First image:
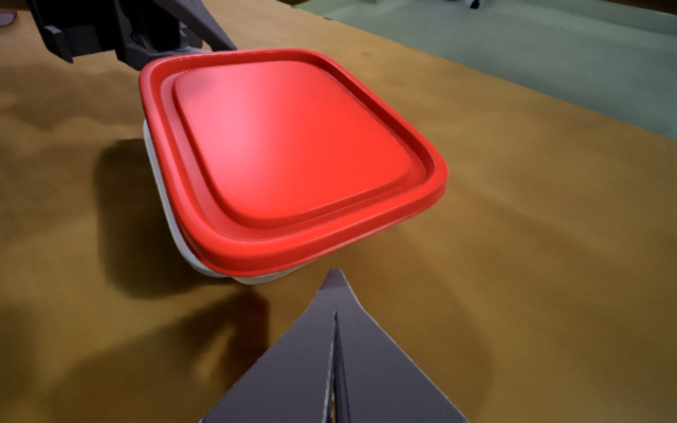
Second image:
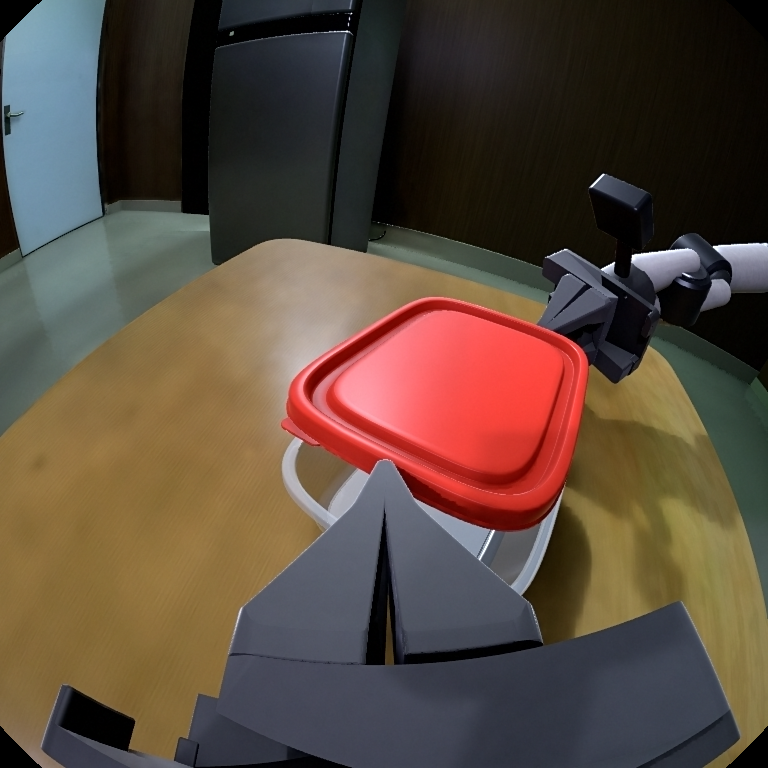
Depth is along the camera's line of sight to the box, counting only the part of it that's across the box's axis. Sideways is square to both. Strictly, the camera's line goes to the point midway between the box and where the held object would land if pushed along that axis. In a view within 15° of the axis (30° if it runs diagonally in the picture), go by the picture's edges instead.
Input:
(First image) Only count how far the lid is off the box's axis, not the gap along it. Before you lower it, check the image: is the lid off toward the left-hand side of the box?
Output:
No
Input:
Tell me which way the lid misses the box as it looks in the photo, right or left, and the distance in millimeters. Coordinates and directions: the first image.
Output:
Right, 15 millimeters
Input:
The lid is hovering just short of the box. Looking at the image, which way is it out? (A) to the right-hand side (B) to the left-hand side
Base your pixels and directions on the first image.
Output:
A
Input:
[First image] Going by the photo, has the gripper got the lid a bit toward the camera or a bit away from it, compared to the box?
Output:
A bit toward the camera, 14 mm.
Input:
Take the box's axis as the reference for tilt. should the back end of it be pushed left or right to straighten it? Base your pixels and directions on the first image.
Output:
left
